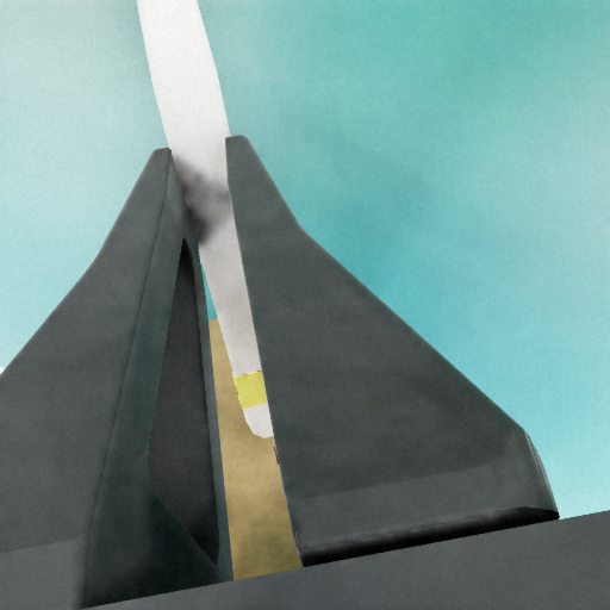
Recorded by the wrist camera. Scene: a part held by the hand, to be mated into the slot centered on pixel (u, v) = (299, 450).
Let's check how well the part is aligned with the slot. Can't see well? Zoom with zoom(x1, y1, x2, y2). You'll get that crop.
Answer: zoom(170, 270, 390, 490)
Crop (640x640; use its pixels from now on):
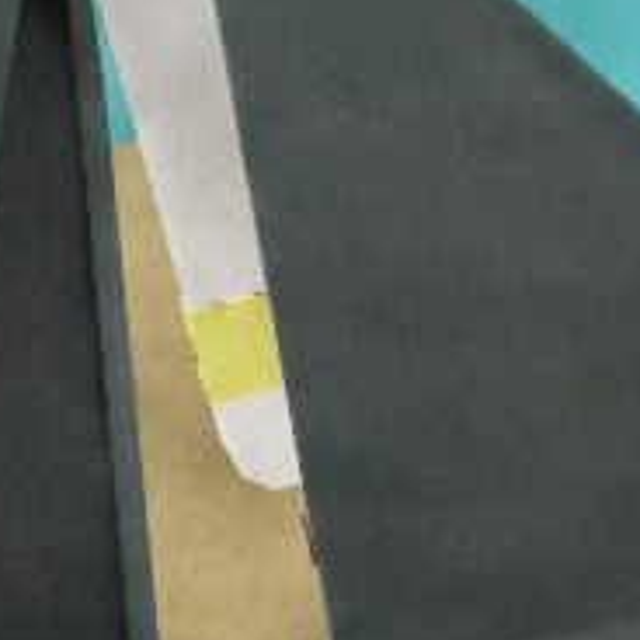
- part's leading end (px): (288, 475)
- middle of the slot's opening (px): (377, 526)
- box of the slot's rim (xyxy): [299, 485, 457, 567]
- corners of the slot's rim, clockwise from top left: (299, 514), (447, 485), (457, 537), (305, 567)
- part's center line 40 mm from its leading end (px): (177, 38)
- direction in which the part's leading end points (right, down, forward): [0.14, 0.79, 0.60]
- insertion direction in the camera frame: [0.15, 0.75, 0.65]
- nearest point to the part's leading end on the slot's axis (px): (373, 510)
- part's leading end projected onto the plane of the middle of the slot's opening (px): (293, 490)
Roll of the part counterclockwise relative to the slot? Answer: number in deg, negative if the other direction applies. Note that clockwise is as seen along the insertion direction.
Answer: 6
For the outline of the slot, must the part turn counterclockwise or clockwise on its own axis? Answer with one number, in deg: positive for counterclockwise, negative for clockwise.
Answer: -6
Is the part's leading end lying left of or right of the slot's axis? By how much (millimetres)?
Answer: left, 5.3 mm
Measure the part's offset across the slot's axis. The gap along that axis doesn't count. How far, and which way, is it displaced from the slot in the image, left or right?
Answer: 5.3 mm left
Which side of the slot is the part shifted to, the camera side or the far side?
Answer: The far side, 5.3 mm.
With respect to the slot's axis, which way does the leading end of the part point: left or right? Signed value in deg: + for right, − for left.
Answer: -1
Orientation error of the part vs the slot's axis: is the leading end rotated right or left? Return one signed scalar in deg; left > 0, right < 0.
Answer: 1
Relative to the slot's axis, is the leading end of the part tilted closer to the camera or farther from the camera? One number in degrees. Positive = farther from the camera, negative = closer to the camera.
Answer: -3
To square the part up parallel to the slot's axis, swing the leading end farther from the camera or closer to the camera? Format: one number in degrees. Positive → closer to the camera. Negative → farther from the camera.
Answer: -3
